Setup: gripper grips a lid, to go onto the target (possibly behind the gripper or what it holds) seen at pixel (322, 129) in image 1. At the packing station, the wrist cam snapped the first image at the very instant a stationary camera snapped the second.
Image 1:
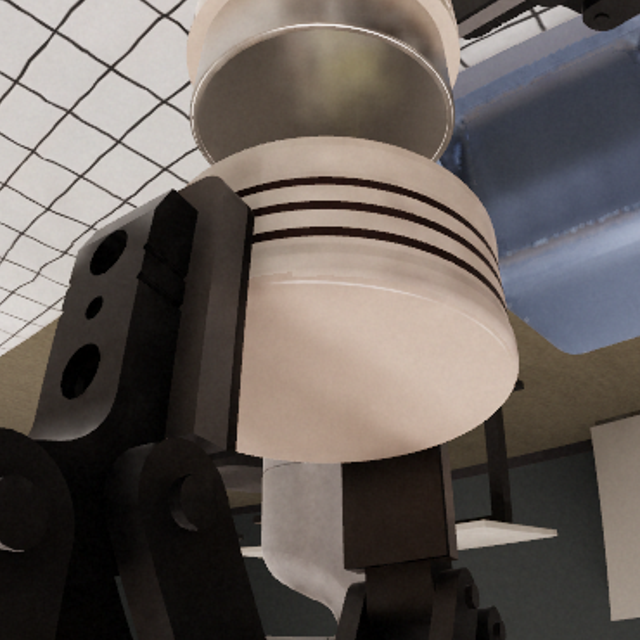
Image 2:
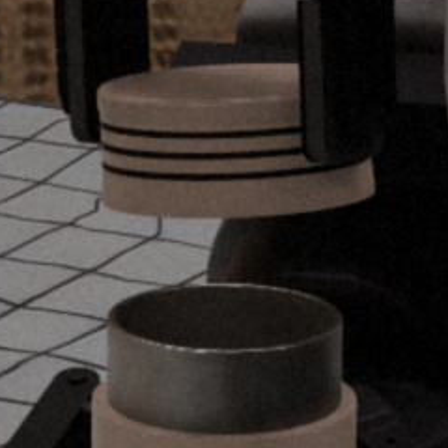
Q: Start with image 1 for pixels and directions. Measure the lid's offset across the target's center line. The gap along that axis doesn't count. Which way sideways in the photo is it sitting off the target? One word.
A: right
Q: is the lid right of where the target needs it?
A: yes
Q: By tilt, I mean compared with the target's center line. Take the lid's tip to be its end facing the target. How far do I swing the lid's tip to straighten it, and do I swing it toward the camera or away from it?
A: 7°, toward the camera
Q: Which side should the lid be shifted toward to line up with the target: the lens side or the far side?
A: the lens side
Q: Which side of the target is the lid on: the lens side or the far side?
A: the far side
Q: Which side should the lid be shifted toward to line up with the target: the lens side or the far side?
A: the lens side
